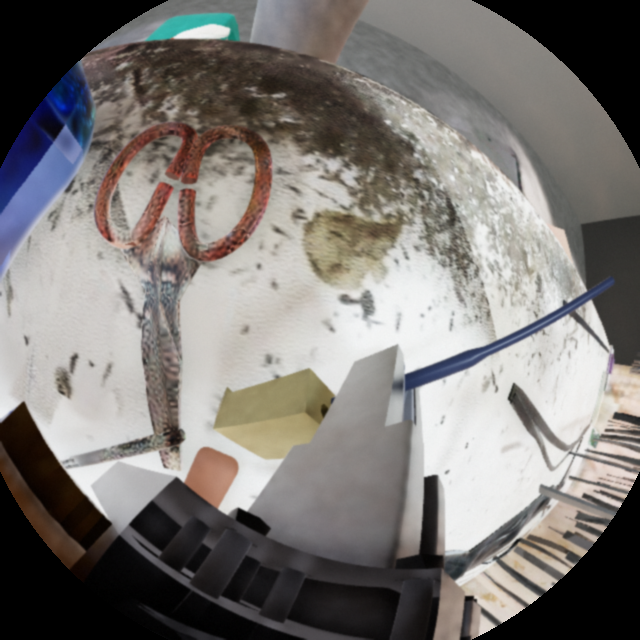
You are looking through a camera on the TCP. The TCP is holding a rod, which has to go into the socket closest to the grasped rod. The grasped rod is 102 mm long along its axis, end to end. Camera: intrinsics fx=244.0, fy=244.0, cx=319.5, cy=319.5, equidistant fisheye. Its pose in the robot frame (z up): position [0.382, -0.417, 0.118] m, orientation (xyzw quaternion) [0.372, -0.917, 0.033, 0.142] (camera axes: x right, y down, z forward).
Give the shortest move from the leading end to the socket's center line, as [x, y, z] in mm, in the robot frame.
[-2.9, 0.5, -0.6]

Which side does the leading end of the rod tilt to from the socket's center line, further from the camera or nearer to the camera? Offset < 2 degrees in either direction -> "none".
further

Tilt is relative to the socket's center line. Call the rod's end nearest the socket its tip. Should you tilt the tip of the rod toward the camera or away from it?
toward

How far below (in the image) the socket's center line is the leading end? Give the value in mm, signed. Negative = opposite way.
-2.1

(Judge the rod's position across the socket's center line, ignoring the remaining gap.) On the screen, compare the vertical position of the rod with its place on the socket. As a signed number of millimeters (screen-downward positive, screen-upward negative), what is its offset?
-2.1 mm

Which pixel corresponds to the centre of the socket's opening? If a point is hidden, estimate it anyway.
[325, 412]

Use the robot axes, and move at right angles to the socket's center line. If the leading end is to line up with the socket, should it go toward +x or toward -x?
-x

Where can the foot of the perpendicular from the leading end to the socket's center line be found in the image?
[338, 409]

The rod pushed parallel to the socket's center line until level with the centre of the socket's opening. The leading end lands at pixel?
[321, 407]

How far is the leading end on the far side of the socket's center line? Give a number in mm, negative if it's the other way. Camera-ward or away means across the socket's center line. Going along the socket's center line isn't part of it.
-2.2

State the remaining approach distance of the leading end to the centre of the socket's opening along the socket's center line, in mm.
5.4 mm

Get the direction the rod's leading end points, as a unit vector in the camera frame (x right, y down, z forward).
[-0.80, 0.39, 0.45]

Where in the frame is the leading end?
[334, 404]

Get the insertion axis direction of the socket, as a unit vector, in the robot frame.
[0.25, 0.78, -0.57]

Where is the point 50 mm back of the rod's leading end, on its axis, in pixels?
[482, 352]
